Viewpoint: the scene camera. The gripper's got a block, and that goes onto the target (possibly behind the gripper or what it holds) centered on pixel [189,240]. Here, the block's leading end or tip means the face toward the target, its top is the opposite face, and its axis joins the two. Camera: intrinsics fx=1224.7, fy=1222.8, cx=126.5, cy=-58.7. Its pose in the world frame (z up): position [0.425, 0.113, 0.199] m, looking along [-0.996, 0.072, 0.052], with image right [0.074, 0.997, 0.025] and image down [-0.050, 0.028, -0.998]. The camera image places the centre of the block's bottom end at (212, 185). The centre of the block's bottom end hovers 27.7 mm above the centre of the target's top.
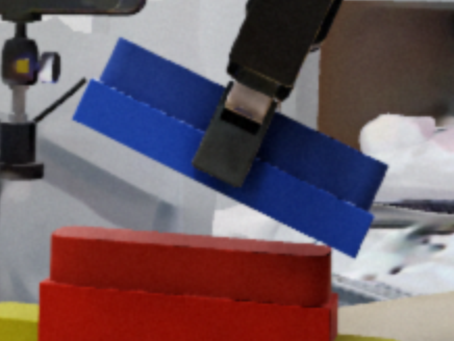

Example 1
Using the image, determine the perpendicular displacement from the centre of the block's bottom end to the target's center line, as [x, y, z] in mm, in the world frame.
[-26.6, -5.7, 0.0]

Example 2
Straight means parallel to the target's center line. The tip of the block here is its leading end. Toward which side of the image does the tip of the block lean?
Left

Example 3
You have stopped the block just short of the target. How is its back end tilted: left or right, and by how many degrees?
Right, 24.0°

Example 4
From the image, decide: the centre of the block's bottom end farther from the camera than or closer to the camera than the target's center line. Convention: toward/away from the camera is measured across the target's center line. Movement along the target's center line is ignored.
Closer

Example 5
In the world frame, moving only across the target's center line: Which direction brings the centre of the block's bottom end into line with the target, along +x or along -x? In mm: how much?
Hard to tell from this view: somewhere between 37.0 mm -x and 20.0 mm -x. I'd look again from closer, or from another side.

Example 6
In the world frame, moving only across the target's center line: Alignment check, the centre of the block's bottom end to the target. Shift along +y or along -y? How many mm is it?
-y, 5.7 mm

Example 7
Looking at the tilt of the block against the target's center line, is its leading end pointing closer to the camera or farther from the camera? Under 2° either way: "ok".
Closer

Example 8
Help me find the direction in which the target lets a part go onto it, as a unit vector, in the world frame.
[0.00, 0.00, -1.00]

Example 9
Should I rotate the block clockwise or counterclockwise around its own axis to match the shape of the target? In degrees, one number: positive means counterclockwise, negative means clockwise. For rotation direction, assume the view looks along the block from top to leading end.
-7.6

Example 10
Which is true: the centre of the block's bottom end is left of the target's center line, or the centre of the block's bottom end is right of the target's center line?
Right

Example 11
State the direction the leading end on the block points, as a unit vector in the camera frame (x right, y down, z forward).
[-0.43, 0.90, -0.07]

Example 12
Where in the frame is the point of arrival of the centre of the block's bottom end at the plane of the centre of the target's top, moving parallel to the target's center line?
(210, 252)
